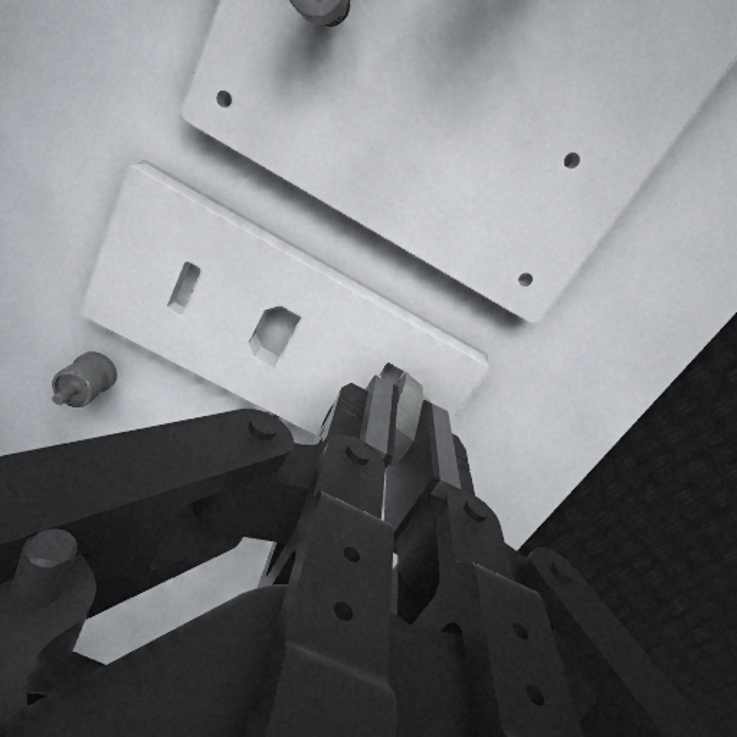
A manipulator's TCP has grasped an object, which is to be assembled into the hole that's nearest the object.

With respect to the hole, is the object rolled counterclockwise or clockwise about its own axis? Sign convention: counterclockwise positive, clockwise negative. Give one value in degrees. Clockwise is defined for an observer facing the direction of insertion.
-10
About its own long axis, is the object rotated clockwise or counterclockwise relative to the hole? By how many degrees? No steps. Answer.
10 degrees clockwise
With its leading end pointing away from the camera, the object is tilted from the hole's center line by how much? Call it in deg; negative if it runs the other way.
+1
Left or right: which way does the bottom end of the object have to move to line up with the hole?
left
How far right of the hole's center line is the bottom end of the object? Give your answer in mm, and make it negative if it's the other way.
+4
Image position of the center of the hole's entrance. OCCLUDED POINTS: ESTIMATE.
(382, 393)
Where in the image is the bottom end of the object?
(394, 399)
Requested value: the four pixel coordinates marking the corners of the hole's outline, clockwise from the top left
(387, 362), (409, 374), (377, 423), (355, 412)
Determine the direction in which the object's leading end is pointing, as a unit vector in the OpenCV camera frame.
[0.07, -0.40, 0.92]
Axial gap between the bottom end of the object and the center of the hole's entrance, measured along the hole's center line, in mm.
4 mm
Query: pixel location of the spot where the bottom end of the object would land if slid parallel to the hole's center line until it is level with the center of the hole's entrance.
(394, 394)
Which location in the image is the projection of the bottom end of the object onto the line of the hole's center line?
(381, 399)
